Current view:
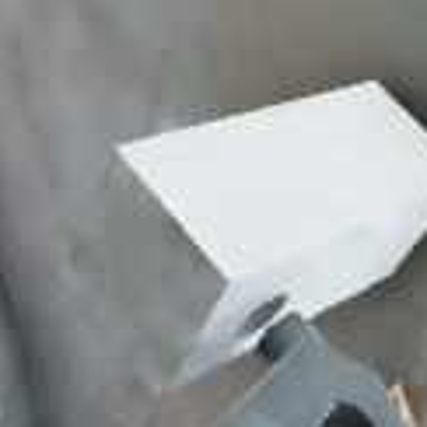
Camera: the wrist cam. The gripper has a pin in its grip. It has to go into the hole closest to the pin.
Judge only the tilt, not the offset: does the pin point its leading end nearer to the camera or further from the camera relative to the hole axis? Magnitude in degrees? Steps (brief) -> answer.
If it were straight, the pin would be seen about 76° from end-on
It's seen about 76° from end-on
Its back end leans 76 - 76 = 0°
Final answer: 0°
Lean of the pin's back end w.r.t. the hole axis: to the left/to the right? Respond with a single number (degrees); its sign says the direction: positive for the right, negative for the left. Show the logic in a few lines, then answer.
Leading end at (275, 329)
10 mm back along its center line: (314, 374)
If it were straight, that would be at (314, 374)
The difference has a component of 0.9 px to the right
At about 6.09 px/mm, that's 0.9 / 6.09 = 0.1 mm
Its back end leans asin(0.1 / 10) = 1° that way, so its leading end points to the left
Final answer: 1
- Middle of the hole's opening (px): (262, 316)
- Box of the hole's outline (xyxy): [234, 293, 289, 339]
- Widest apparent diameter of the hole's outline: 69 px
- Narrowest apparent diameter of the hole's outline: 18 px
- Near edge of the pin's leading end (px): (270, 324)
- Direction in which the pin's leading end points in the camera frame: [-0.64, -0.71, 0.30]
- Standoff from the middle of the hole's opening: 6.0 mm
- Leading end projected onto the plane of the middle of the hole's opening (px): (253, 303)
